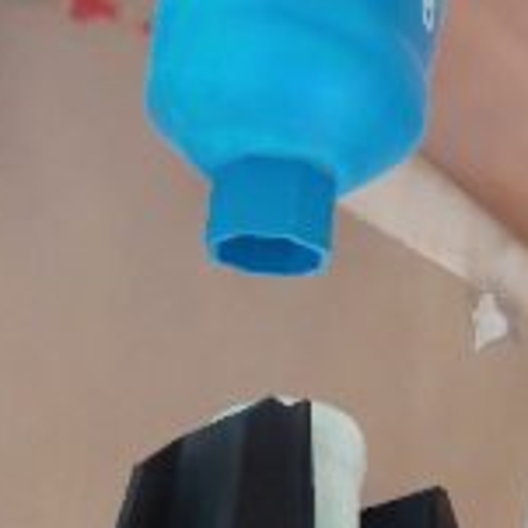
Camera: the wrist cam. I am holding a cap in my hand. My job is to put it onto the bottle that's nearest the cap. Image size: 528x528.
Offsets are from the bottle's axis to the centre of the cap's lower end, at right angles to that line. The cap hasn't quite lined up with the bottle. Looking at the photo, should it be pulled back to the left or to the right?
It should be pulled back to the left.
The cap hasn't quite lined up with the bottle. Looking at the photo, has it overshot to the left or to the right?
It has overshot to the right.
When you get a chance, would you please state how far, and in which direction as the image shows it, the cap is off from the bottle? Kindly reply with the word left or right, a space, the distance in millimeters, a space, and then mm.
right 5.1 mm
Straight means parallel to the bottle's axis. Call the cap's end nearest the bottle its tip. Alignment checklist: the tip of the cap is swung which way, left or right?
left
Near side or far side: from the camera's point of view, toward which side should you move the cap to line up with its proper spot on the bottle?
Near side
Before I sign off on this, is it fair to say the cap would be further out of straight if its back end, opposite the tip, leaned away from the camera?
No
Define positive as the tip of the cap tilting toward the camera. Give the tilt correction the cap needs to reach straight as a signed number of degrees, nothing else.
26
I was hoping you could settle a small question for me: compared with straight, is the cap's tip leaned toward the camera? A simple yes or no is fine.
No
